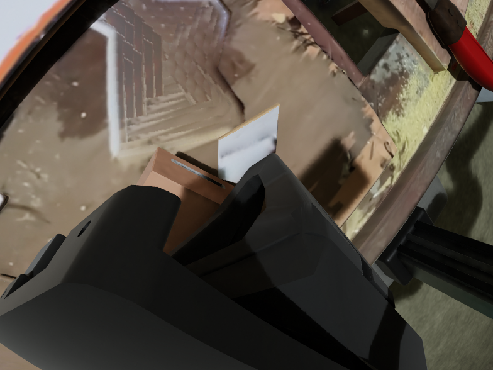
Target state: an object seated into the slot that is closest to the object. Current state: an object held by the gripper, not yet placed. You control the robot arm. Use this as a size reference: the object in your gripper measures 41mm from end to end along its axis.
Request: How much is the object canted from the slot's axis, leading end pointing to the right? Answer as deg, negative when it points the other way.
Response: 0
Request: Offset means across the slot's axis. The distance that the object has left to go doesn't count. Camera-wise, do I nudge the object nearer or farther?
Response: farther
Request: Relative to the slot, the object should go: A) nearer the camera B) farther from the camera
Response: B
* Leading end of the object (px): (223, 180)
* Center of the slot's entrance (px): (198, 174)
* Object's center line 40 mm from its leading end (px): (275, 104)
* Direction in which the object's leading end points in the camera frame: [-0.52, 0.81, 0.29]
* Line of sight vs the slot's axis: 66°
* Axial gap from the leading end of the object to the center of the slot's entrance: 6.2 mm
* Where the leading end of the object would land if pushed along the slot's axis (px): (216, 191)
